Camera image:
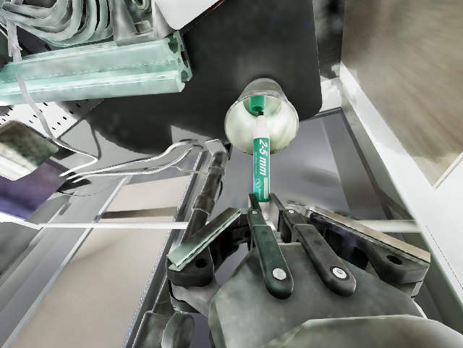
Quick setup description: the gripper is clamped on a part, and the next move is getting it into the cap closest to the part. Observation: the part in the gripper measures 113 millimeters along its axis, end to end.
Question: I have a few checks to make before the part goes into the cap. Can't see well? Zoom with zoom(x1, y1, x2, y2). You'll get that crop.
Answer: zoom(220, 60, 320, 160)
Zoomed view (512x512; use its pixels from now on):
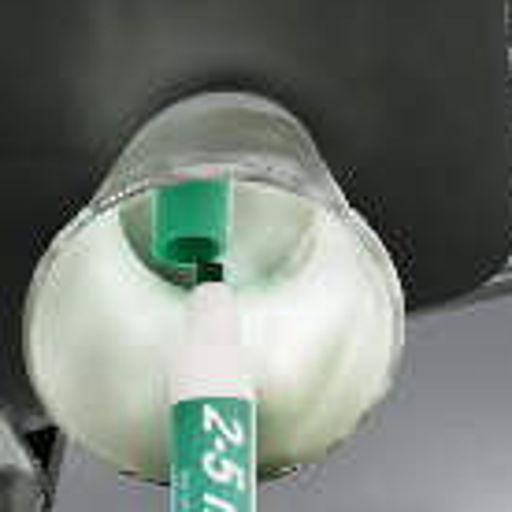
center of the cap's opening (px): (190, 249)
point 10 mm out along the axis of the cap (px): (189, 295)
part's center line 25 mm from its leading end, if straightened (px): (206, 375)
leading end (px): (208, 258)
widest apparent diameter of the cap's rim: 59 px
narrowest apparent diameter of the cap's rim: 28 px
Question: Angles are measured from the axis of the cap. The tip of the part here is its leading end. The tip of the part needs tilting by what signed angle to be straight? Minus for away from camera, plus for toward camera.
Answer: -4°
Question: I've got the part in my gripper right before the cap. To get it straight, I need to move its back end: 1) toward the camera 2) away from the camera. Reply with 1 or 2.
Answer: 1
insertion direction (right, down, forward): [0.03, -1.00, 0.08]
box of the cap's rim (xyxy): [161, 235, 219, 263]
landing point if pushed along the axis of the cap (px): (208, 239)
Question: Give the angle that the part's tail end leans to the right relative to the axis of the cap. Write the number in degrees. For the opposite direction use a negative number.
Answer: 1
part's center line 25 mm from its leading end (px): (208, 378)
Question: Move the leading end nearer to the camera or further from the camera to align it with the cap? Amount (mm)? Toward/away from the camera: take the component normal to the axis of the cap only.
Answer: 3.9 mm further
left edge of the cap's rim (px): (160, 251)
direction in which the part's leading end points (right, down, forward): [0.00, -1.00, 0.02]
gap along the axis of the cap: 4.0 mm
